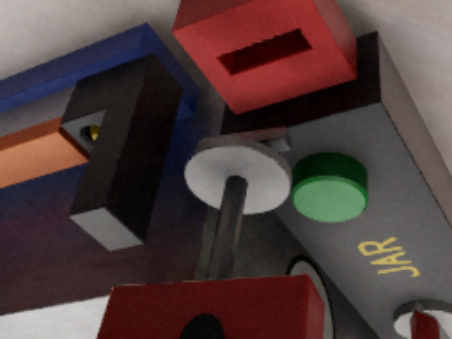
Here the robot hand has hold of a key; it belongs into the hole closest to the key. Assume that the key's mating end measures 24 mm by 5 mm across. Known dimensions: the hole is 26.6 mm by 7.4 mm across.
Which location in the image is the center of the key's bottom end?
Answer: (245, 135)

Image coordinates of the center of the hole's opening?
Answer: (263, 53)

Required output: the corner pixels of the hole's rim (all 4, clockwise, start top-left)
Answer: (217, 57), (299, 29), (310, 48), (230, 74)

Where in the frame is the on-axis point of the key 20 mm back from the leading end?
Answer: (233, 198)

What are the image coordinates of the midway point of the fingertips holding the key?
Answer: (216, 325)

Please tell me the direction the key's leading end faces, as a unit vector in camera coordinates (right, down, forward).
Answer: [0.15, -0.68, 0.72]

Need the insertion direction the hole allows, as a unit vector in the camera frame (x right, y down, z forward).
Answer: [0.11, -0.70, 0.70]

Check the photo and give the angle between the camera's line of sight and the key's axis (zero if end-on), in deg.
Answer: 48.5

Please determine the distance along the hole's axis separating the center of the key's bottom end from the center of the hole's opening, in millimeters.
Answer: 32

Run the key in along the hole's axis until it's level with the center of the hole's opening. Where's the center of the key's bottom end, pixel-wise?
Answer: (258, 51)

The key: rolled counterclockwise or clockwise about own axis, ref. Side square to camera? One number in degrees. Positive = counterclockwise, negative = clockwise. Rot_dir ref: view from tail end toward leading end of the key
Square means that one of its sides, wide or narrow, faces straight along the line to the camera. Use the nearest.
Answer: 27.4

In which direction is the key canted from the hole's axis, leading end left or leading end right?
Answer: right

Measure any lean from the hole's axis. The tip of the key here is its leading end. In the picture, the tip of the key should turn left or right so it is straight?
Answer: left

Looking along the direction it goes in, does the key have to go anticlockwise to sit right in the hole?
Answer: Yes

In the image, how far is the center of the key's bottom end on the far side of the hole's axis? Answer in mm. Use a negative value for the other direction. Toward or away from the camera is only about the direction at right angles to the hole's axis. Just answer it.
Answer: 0

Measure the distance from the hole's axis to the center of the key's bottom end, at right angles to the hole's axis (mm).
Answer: 2

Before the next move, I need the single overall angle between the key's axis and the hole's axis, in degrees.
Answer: 2.3
